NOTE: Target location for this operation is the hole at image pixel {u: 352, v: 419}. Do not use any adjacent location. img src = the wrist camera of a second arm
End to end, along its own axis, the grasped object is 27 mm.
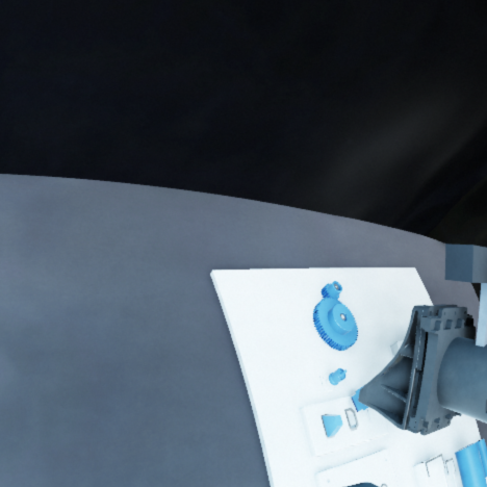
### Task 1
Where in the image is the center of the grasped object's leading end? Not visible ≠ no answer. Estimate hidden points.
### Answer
(356, 403)
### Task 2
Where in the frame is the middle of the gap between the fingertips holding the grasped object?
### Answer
(363, 394)
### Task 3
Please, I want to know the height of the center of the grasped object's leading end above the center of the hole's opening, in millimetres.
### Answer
12
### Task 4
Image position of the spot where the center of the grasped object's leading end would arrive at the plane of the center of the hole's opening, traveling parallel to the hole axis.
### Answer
(348, 408)
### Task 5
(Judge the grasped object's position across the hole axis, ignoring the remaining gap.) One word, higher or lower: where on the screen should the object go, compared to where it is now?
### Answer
lower
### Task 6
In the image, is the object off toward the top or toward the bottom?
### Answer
Top
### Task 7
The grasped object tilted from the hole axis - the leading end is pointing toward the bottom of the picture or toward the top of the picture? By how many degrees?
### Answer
3° down
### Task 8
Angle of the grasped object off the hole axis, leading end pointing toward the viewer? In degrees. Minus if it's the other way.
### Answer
2
